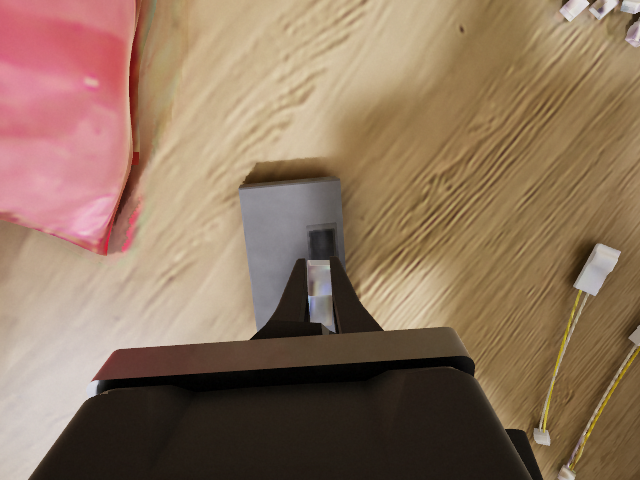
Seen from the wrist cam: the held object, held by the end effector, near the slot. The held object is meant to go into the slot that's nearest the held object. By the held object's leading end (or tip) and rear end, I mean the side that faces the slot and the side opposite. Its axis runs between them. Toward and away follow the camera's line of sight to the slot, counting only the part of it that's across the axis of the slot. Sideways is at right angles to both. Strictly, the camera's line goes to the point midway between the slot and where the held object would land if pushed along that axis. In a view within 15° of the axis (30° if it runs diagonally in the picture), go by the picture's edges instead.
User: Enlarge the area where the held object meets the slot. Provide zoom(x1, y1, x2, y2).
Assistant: zoom(240, 190, 410, 360)
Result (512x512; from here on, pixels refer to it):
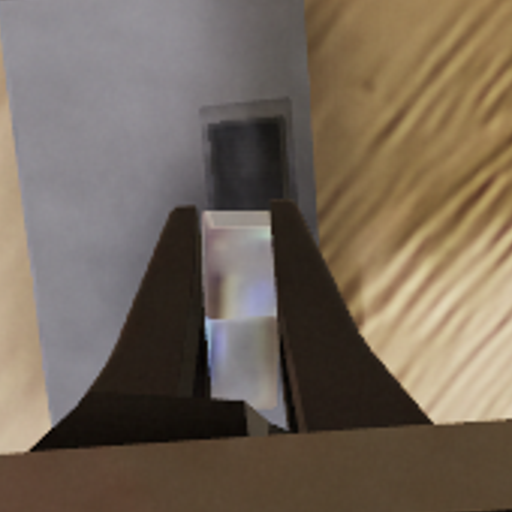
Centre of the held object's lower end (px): (236,300)
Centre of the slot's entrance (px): (253,208)
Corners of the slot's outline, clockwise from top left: (207,123), (284,115), (296,288), (222,298)
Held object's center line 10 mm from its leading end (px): (245,330)
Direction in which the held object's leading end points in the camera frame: [-0.12, -0.27, 0.96]
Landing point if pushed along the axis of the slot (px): (221,260)
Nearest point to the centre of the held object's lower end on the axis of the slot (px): (271,243)
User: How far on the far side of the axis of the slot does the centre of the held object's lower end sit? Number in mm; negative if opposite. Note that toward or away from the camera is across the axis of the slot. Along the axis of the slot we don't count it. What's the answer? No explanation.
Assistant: 6
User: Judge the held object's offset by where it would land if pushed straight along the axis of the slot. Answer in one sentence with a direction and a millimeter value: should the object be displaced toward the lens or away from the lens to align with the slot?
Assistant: It should be displaced 6 mm toward the lens.
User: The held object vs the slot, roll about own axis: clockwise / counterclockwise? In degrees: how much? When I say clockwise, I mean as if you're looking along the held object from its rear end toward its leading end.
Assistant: 6° clockwise
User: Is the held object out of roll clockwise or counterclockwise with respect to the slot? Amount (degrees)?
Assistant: 6° clockwise
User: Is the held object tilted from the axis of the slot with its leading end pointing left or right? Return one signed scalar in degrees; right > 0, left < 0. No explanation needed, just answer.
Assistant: 2
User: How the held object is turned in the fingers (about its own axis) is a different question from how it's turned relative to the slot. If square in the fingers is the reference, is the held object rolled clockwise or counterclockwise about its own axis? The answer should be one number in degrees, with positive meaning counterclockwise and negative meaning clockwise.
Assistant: -6
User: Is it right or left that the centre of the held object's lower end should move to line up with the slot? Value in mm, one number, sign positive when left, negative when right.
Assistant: -7
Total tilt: 2°
